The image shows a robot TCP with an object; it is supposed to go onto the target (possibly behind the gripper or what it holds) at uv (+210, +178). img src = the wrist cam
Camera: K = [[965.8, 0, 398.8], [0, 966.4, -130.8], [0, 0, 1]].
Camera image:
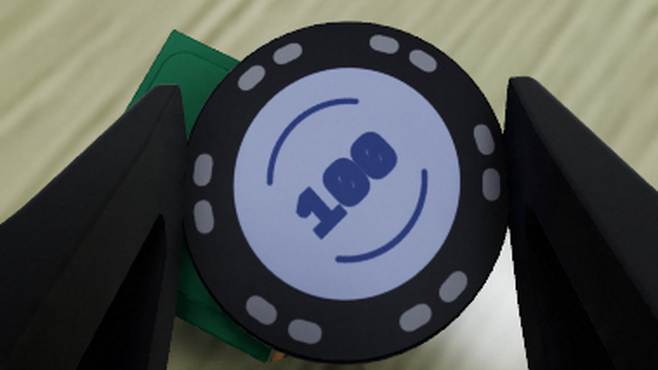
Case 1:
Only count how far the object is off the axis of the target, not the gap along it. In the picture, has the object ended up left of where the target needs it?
No

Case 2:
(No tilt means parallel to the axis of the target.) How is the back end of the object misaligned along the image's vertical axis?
Tilted up

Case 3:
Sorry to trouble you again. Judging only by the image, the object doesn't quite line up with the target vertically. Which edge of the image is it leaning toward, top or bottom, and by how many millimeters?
Bottom, 1 mm

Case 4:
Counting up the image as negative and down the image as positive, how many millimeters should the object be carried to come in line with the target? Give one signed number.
-1 mm

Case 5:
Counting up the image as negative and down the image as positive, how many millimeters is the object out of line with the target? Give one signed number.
+1 mm
